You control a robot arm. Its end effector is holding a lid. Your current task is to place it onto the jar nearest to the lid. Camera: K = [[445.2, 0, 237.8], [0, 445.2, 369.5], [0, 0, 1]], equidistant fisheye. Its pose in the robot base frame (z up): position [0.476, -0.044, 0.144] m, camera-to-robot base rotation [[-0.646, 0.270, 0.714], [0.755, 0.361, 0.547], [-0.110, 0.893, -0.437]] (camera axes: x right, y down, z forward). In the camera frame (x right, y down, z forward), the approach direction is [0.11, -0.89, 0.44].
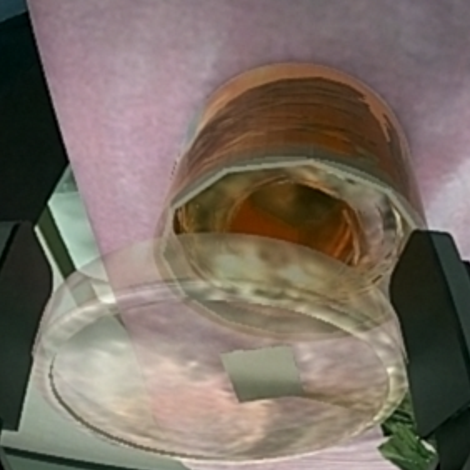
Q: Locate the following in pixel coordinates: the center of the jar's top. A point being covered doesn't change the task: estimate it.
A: (291, 267)
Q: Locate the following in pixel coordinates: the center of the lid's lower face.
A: (220, 367)
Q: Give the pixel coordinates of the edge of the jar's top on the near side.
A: (310, 161)
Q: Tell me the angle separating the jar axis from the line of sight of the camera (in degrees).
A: 50°
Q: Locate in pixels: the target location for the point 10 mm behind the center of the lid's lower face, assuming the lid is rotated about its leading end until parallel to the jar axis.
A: (214, 404)
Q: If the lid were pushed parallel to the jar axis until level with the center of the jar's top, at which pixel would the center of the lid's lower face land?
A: (237, 250)
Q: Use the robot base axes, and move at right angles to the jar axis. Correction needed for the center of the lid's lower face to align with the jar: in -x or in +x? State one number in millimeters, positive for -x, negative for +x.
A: +6.4
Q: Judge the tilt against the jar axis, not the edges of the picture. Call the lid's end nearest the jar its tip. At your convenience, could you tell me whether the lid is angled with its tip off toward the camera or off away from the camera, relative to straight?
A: Away
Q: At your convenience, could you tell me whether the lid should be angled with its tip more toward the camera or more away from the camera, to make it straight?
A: Toward
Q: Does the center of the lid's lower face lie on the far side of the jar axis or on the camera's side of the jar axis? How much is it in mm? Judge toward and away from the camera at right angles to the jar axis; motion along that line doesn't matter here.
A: Camera's side, 5.3 mm
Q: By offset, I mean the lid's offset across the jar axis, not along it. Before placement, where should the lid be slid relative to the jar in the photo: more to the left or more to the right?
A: It should be slid more to the right.
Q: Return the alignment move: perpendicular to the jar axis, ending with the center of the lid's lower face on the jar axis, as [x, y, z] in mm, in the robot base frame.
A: [-6.4, 16.1, 0.0]
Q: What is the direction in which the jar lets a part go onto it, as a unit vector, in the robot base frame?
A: [0.00, 0.00, -1.00]
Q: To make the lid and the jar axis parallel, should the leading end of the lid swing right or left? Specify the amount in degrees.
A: Right, 6°
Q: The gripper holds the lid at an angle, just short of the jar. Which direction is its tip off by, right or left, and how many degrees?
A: Left, 6 degrees
